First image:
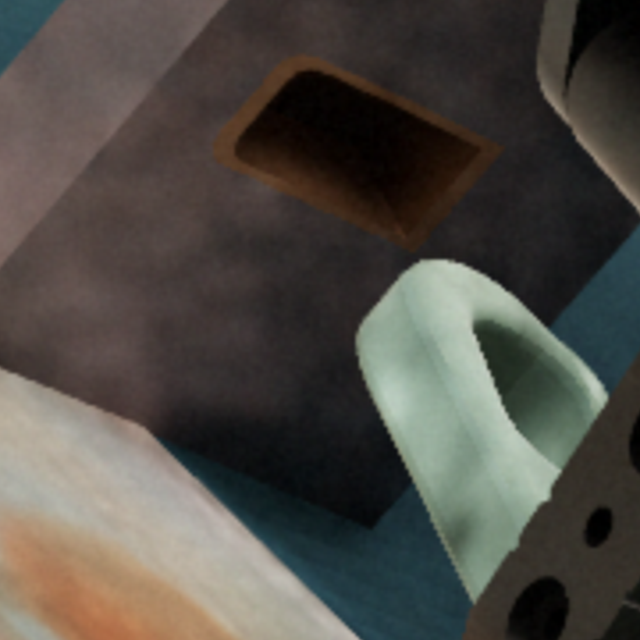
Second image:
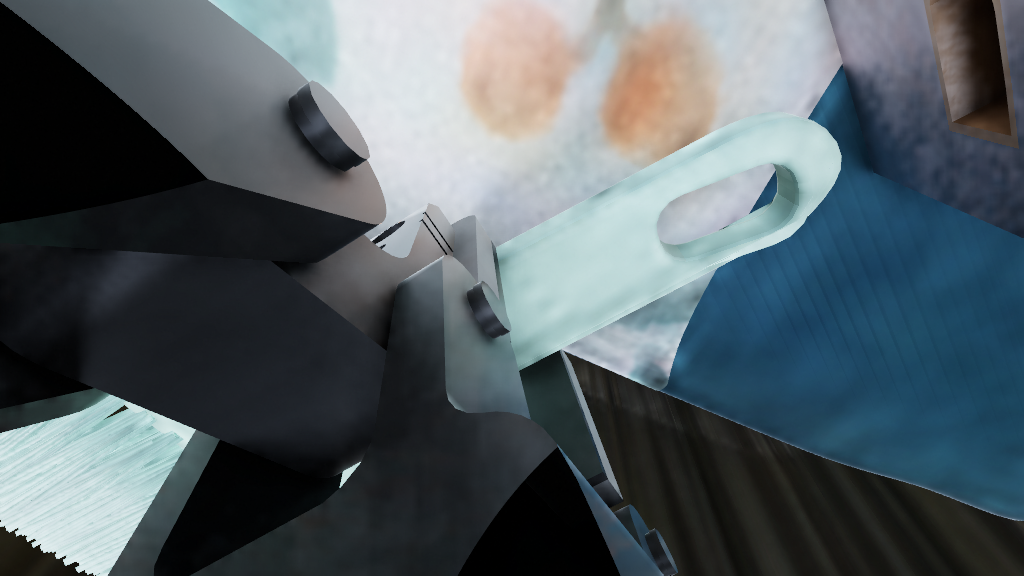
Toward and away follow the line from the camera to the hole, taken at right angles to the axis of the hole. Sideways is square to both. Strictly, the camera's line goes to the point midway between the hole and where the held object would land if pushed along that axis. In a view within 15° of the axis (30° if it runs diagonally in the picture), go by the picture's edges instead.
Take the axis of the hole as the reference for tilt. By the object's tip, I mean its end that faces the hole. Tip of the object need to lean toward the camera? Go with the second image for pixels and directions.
Yes
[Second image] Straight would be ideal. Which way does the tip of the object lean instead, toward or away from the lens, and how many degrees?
Away from the lens, 3°
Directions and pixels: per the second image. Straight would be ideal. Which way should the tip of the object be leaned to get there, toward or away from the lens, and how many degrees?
Toward the lens, 3°
